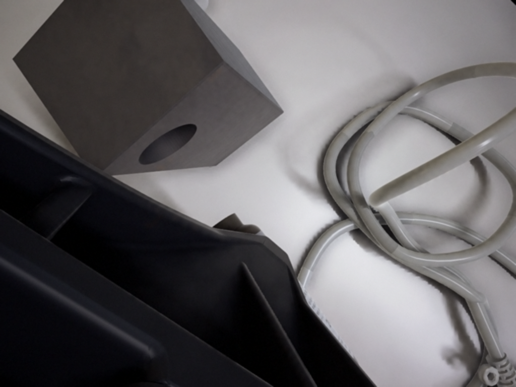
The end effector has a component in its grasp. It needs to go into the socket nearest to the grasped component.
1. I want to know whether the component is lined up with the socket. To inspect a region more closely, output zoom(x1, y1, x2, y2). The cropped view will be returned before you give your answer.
zoom(70, 80, 240, 250)
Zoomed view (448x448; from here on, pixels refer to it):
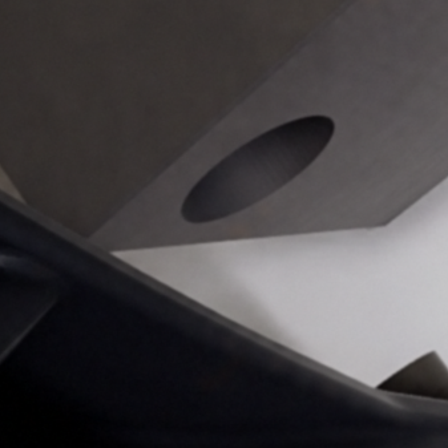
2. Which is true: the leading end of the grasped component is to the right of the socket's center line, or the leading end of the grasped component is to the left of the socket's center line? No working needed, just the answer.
left
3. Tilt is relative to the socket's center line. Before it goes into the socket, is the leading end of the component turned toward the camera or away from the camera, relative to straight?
away
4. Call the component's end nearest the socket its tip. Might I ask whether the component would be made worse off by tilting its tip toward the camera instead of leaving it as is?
No
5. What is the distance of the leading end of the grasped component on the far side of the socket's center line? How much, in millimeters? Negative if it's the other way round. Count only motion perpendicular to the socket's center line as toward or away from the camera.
-1.6
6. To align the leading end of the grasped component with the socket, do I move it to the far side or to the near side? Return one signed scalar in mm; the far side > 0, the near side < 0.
1.6
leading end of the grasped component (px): (389, 385)
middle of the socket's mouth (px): (260, 170)
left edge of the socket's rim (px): (184, 219)
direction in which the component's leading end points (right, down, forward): [-0.60, -0.80, 0.11]
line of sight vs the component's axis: 84°
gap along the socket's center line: 35.6 mm
